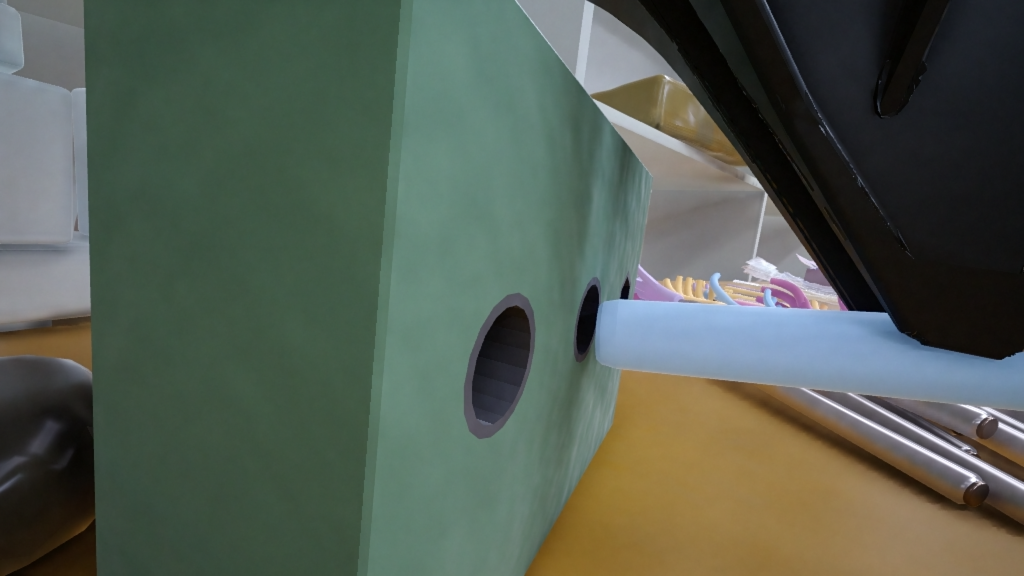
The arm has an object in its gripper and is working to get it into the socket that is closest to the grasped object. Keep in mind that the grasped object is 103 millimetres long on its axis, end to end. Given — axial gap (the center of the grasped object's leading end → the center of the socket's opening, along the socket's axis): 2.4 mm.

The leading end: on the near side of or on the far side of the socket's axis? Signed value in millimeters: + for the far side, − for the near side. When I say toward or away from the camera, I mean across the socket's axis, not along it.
-0.1
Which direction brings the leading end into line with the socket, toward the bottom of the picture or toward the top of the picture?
up
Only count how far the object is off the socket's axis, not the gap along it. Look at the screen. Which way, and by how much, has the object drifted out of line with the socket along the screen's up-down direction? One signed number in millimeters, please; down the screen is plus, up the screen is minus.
+1.9 mm
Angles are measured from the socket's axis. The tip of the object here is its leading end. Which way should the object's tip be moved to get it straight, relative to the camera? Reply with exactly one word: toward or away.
away
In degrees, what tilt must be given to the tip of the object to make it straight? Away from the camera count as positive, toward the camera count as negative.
+6°
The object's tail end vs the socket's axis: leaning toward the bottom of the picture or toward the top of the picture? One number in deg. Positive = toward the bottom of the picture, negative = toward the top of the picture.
-8
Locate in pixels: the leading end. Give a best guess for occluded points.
(598, 332)
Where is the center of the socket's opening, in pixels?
(588, 319)
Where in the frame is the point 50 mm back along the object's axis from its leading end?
(931, 358)
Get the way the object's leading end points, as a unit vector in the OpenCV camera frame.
[-0.95, -0.05, 0.30]
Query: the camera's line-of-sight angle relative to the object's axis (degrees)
84°
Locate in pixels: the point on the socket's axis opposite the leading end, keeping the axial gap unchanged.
(600, 322)
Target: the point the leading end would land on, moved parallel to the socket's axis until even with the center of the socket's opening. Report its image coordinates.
(586, 329)
